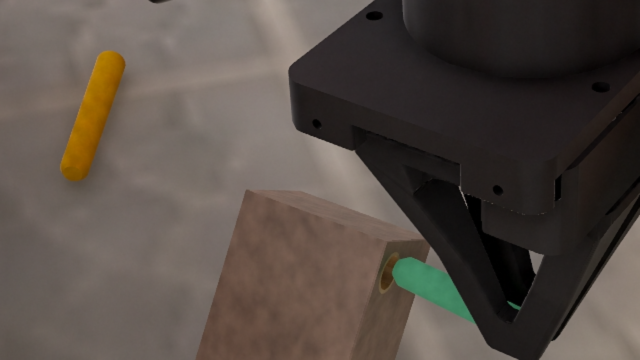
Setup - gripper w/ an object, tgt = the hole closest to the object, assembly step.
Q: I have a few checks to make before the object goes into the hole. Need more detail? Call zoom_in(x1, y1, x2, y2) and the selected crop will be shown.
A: zoom_in(350, 210, 480, 340)
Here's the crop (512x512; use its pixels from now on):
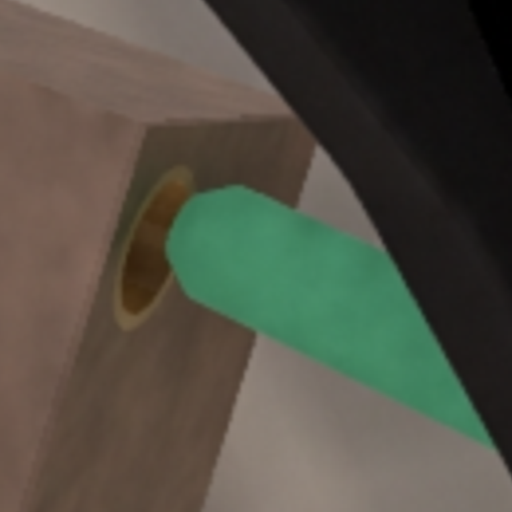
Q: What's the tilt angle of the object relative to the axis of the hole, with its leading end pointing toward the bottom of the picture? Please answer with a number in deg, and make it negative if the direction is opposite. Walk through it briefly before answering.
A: Leading end at (187, 227)
20 mm back along its center line: (430, 344)
If it were straight, that would be at (446, 325)
The difference has a component of 23.7 px toward the bottom of the picture
At about 14.67 px/mm, that's 23.7 / 14.67 = 1.6 mm
Its rear end leans asin(1.6 / 20) = 5° that way, so its leading end points toward the top of the picture
Final answer: -5
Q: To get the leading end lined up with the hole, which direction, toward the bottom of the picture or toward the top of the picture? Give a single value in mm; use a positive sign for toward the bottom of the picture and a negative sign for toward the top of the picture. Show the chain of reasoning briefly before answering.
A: Leading end at (187, 227), hole at (154, 247)
Gap along the axis ≈ 1.1 mm
Pushed straight in, it lands at (172, 222)
Its miss has a component of 30.1 px toward the top of the picture
Scale that way ≈ 14.38 px/mm
Offset = 30.1 / 14.38 = 2.1 mm
Final answer: 2.1
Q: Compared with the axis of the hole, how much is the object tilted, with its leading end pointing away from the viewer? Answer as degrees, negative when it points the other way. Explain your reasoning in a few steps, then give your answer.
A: If it were straight, the object would be seen about 71° from end-on
It's seen about 67° from end-on
Its rear end leans 71 - 67 = 4° toward the viewer, so its leading end points away from the viewer
Final answer: 4
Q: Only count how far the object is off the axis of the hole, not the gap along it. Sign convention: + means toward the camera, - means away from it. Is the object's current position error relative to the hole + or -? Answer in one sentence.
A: The error is -.
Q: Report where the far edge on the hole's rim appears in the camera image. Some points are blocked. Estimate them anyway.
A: (177, 256)
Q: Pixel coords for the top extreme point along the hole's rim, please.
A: (179, 180)
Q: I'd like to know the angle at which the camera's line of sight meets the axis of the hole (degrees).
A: 70°
